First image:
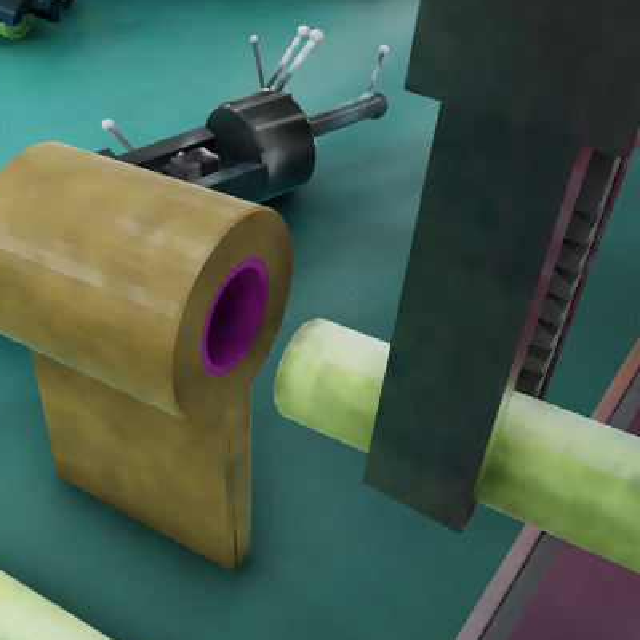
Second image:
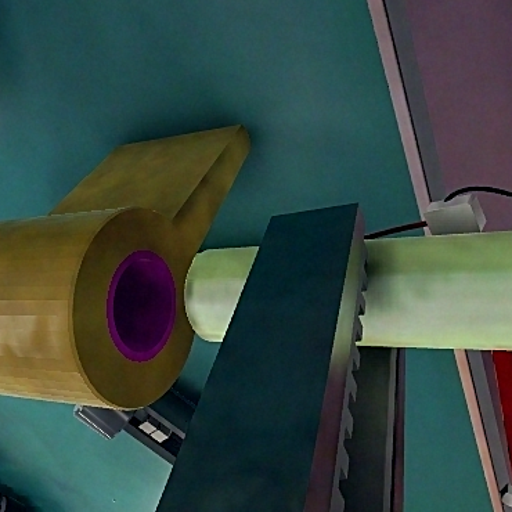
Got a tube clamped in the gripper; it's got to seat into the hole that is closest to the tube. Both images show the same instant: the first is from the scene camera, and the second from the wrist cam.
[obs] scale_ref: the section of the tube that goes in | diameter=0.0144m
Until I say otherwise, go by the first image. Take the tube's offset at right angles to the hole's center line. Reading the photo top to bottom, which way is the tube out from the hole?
Toward the bottom

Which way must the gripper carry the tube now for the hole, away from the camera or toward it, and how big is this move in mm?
Toward the camera, 1.5 mm.

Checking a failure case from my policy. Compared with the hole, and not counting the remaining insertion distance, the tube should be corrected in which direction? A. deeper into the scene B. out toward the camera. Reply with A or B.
B

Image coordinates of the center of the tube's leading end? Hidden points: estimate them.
(295, 364)

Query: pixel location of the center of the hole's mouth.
(236, 317)

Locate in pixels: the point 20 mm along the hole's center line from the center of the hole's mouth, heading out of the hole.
(367, 368)

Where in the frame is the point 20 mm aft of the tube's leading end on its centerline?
(436, 421)

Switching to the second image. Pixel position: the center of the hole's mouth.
(144, 304)

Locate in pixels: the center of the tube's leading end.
(205, 294)

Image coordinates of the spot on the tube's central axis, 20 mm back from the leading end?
(321, 292)

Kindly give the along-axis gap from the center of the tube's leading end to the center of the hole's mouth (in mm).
10.1 mm

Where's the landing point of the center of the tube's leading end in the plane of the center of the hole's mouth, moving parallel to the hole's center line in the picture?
(155, 294)

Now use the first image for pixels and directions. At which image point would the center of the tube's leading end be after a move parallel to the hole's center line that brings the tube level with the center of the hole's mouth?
(232, 338)
